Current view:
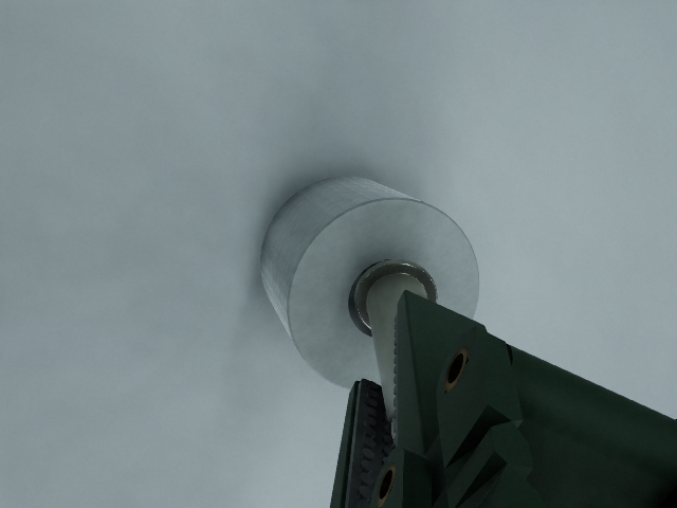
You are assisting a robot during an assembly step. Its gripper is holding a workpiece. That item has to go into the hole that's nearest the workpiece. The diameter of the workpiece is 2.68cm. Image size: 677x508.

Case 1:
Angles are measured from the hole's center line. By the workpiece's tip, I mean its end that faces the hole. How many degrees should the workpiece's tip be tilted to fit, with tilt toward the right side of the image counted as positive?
-14°

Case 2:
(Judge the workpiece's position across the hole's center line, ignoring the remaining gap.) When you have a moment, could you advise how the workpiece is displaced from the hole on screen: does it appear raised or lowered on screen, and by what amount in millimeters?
Raised, 5 mm

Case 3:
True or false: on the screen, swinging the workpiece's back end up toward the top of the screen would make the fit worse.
False

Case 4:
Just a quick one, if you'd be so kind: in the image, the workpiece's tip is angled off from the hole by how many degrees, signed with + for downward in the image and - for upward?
-8°

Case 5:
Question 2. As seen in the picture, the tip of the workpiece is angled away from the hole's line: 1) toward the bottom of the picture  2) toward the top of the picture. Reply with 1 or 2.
2

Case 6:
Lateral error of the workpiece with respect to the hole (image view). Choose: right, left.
Left
